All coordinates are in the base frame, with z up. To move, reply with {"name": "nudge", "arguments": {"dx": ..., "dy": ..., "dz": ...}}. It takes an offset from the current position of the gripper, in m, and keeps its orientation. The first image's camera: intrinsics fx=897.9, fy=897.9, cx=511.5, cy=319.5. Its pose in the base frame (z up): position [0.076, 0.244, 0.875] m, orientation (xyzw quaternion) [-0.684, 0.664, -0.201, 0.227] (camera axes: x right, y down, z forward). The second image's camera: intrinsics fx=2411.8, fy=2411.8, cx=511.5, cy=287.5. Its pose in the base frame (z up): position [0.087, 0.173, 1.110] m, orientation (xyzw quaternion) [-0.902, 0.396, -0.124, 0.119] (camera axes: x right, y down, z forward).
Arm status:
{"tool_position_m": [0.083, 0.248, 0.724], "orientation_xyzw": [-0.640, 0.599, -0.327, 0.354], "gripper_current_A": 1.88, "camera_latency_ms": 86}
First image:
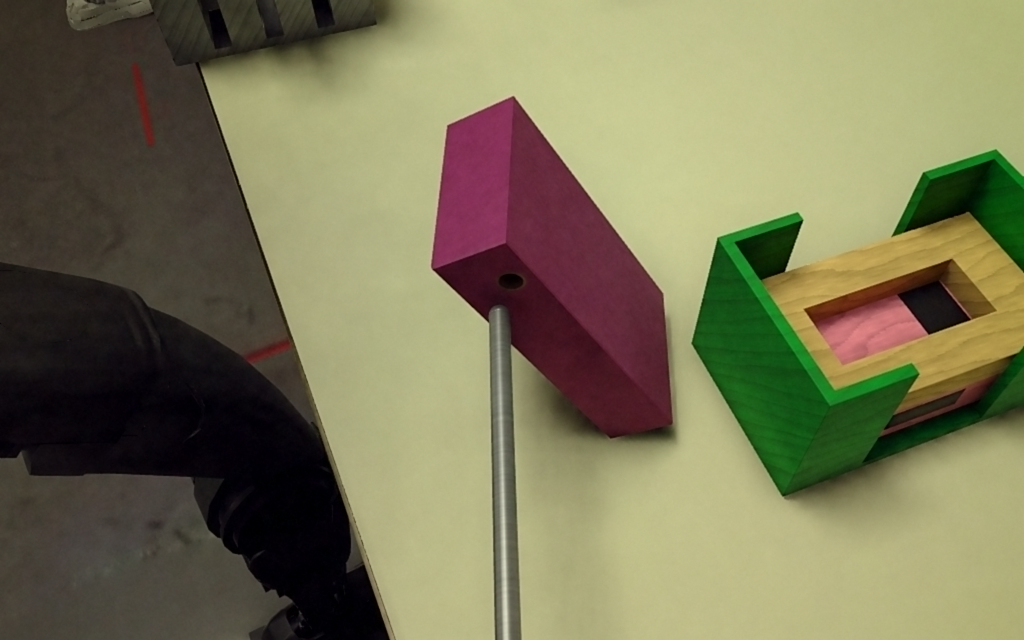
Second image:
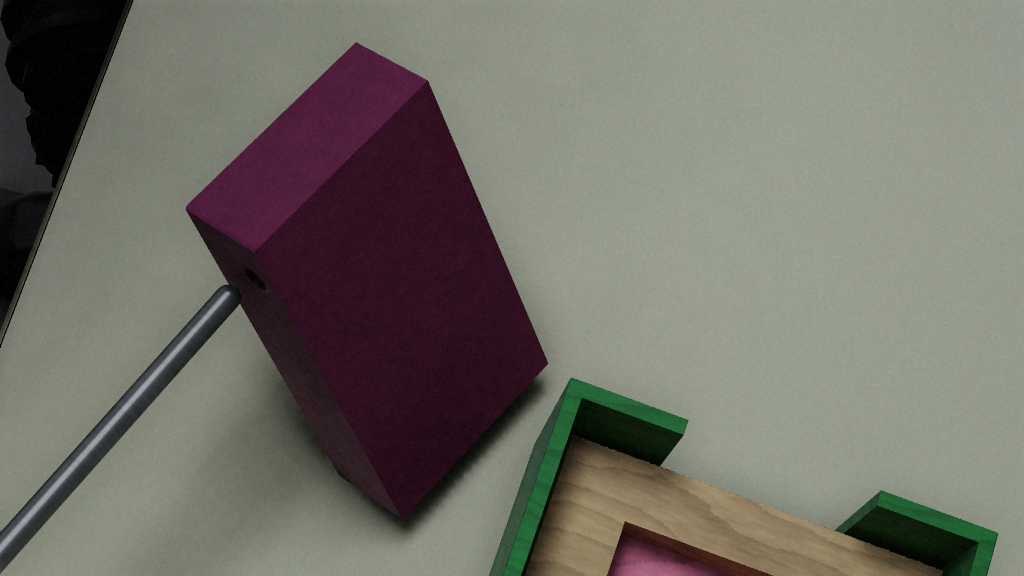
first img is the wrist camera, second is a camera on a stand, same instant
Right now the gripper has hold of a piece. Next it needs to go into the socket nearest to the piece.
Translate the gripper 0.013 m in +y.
{"name": "nudge", "arguments": {"dx": 0.000, "dy": 0.013, "dz": 0.000}}
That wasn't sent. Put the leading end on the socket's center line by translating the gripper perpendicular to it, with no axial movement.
{"name": "nudge", "arguments": {"dx": 0.000, "dy": -0.003, "dz": 0.007}}
